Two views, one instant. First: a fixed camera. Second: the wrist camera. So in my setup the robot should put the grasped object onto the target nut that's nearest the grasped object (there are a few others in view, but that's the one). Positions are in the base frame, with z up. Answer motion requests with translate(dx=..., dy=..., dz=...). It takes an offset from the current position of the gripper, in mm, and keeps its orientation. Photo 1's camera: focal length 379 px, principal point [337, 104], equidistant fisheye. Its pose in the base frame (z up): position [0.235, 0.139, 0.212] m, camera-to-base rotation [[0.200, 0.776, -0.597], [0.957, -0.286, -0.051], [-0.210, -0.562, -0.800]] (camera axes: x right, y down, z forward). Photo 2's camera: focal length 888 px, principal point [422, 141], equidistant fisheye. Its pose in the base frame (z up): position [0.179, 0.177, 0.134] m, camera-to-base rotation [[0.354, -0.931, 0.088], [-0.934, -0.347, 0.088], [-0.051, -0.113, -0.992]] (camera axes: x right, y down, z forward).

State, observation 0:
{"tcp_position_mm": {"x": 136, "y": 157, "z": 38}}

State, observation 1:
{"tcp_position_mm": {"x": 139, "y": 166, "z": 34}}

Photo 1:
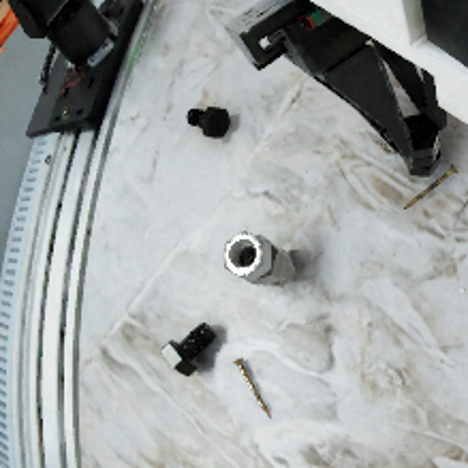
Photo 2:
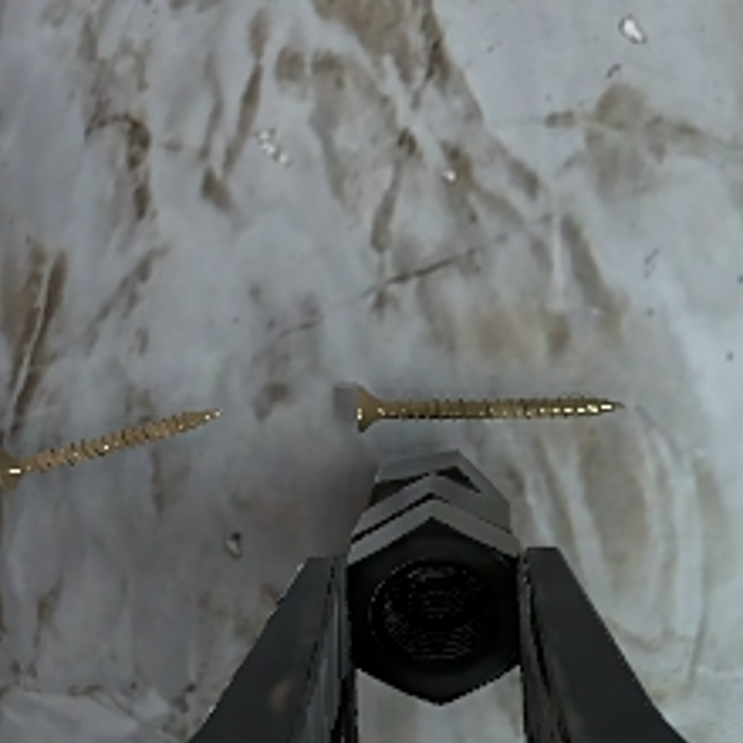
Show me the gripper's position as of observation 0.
{"x": 136, "y": 157, "z": 38}
